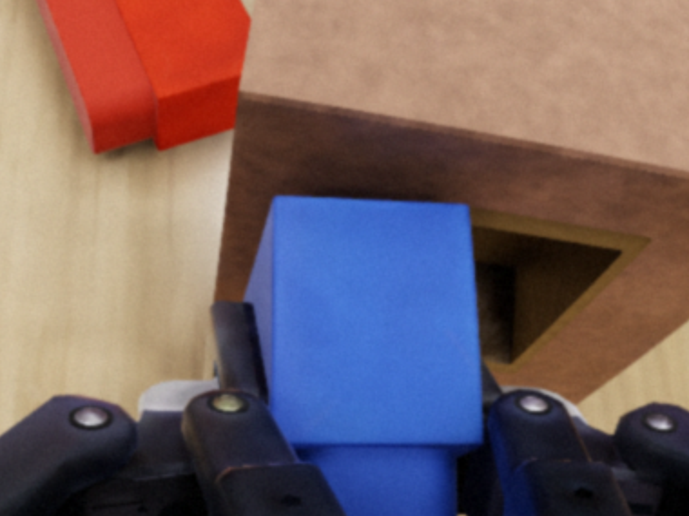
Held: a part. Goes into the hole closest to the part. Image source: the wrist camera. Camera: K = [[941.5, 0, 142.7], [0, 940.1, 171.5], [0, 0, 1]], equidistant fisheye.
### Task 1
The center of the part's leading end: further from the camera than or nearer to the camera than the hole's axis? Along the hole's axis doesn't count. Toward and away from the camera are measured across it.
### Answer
Nearer

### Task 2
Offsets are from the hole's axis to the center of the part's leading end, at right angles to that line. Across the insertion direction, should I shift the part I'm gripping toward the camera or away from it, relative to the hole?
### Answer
I should shift it away from the camera.

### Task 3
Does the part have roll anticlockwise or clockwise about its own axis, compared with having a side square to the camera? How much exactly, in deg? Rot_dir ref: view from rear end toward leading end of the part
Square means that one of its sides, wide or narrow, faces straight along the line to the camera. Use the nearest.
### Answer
Clockwise, 11°

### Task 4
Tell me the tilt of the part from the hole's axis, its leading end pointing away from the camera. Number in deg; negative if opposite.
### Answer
-6

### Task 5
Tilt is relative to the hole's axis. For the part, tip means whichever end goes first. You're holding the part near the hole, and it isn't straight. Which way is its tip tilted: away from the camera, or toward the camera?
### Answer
toward
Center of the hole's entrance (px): (487, 305)
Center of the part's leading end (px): (337, 268)
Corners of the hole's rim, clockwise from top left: (454, 222), (624, 250), (510, 365), (379, 345)
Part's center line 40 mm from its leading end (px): (338, 486)
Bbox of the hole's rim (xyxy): [379, 222, 624, 365]
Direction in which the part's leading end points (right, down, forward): [0.06, -0.90, 0.43]
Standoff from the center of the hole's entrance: 0.5 cm
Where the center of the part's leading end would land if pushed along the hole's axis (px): (340, 246)
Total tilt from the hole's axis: 9°
